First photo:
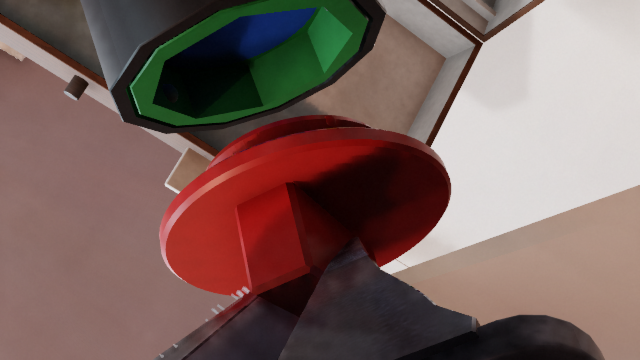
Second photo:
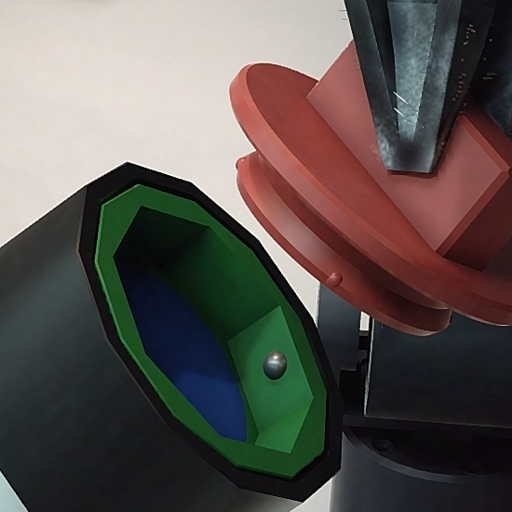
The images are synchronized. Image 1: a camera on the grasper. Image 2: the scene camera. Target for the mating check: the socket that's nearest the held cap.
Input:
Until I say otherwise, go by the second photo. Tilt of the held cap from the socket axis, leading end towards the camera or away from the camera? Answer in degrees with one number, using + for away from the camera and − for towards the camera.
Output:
-10
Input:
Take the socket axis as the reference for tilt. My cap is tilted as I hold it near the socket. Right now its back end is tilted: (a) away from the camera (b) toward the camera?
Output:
a
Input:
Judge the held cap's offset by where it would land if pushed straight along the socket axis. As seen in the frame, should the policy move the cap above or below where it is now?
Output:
Above
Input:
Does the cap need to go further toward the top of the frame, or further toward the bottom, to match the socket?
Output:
Further toward the top
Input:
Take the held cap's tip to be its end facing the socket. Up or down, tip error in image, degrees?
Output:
Down 16°
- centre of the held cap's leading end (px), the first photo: [296, 175]
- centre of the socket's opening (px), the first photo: [253, 68]
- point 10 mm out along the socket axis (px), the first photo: [269, 109]
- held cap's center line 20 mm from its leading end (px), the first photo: [318, 259]
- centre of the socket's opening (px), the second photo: [215, 329]
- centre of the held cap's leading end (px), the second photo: [337, 250]
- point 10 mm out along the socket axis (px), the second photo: [261, 297]
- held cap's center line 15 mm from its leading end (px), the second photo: [397, 177]
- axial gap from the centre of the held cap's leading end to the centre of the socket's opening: 25.6 mm
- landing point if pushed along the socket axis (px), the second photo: [217, 332]
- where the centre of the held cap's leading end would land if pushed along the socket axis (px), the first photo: [256, 68]
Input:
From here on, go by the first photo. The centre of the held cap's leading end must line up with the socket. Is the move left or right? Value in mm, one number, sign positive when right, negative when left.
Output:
-0.5
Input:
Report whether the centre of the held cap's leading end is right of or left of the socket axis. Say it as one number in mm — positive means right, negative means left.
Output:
0.5
